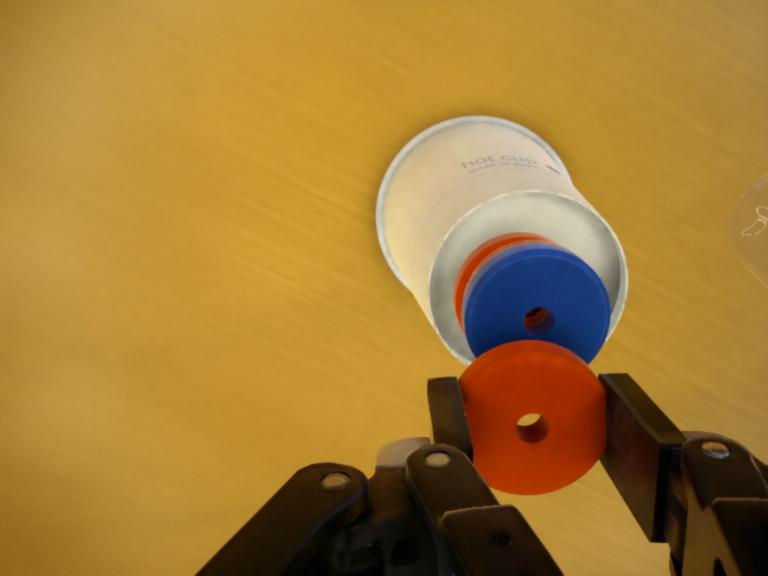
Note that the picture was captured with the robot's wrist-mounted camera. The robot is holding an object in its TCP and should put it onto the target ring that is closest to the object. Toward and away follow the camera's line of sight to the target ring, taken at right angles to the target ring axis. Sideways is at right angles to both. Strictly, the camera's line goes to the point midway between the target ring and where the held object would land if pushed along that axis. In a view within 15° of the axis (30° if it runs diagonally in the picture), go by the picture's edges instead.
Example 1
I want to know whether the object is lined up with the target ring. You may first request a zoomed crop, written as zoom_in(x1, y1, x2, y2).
zoom_in(298, 106, 768, 576)
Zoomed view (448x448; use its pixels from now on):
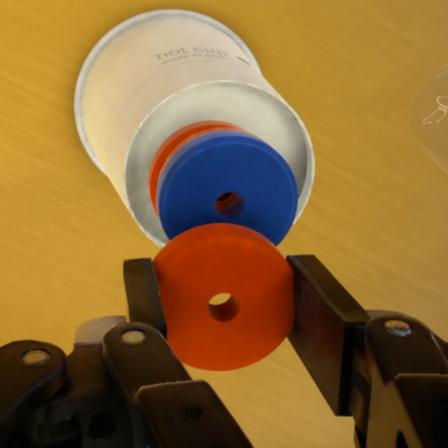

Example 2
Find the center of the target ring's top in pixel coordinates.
(229, 206)

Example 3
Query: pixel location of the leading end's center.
(215, 288)

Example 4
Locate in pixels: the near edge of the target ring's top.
(198, 147)

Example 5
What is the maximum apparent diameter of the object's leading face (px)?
147 px

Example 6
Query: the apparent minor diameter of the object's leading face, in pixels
129 px

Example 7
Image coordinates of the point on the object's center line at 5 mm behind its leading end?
(219, 298)

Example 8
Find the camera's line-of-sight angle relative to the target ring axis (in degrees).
24°

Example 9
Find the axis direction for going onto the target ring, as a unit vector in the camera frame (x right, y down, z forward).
[-0.01, -0.29, 0.96]

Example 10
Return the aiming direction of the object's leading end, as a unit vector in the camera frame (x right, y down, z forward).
[0.00, -0.30, 0.96]

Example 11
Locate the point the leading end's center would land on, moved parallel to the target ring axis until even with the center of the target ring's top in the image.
(206, 269)

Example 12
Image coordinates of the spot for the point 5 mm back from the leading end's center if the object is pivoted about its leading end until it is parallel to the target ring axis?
(219, 298)

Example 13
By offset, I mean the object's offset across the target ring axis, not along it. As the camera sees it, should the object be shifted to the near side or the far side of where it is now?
the near side

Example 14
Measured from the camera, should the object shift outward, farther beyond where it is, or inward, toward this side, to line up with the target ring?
Inward

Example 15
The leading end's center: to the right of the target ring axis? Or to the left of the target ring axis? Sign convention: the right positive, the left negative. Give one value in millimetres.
-13.5

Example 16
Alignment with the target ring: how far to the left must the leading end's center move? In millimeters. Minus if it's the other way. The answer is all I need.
-13.5
